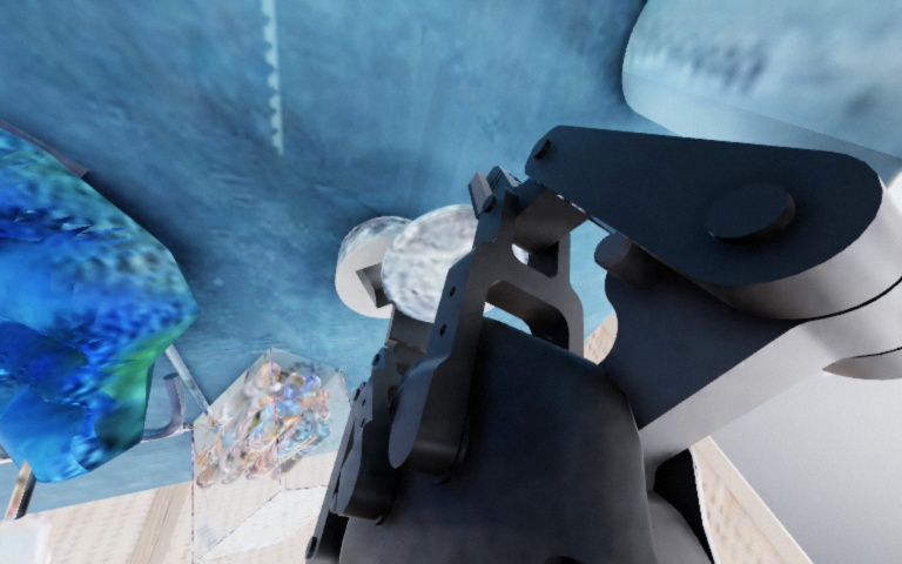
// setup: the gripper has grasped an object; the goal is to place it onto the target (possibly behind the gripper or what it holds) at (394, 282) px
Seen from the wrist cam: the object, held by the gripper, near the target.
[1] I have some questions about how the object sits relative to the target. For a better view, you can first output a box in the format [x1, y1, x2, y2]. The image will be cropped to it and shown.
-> [230, 10, 660, 440]
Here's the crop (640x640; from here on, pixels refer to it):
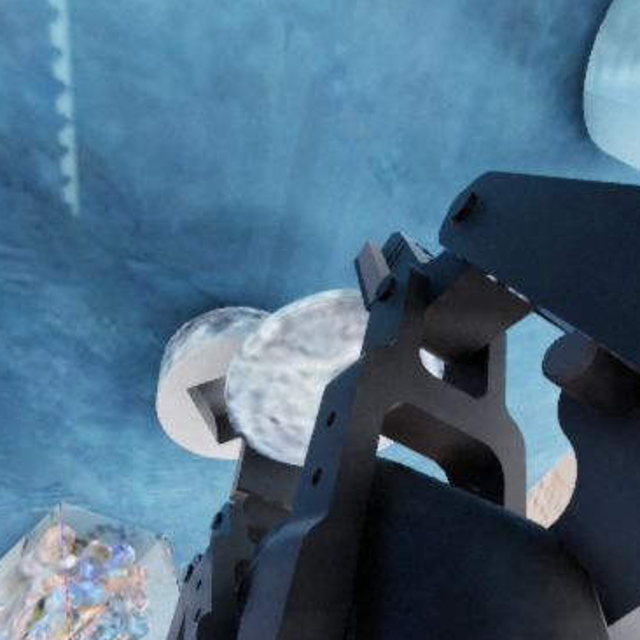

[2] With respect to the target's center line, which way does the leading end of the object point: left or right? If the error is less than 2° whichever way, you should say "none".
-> right

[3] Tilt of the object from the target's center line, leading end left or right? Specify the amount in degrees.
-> 4° right

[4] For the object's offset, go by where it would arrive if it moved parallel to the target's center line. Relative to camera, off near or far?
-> Near
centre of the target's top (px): (244, 405)
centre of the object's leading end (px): (335, 386)
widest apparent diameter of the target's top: 169 px
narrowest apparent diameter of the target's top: 122 px
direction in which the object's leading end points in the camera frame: [-0.22, -0.68, 0.70]
